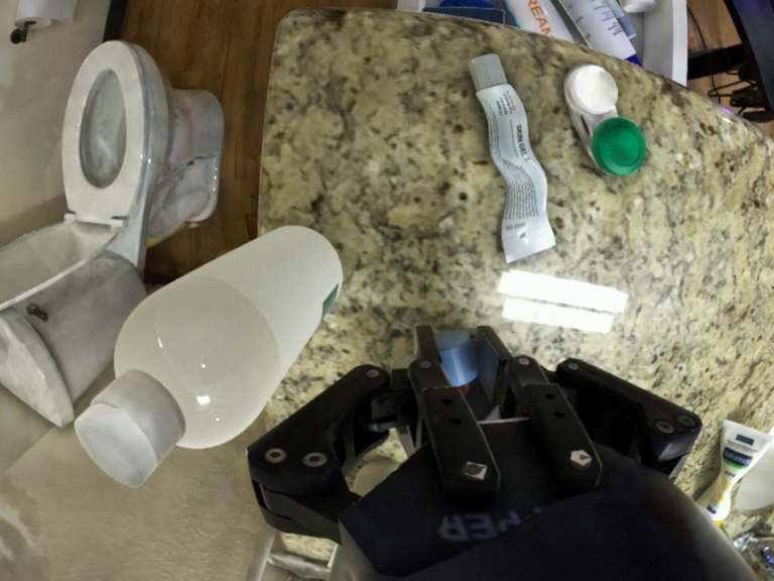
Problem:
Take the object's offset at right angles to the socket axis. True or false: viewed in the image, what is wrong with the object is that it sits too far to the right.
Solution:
True
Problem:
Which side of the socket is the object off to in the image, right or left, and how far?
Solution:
Right, 7.0 mm
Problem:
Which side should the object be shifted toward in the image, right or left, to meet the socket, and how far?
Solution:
Left, 7.0 mm
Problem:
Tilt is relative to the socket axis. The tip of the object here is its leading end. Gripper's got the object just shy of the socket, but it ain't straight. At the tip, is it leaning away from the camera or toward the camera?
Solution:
Toward
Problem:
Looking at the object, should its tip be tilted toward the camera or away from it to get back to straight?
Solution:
away
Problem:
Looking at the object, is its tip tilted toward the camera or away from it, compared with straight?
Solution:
toward
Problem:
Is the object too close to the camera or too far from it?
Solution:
Too close
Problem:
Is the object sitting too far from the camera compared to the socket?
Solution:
No
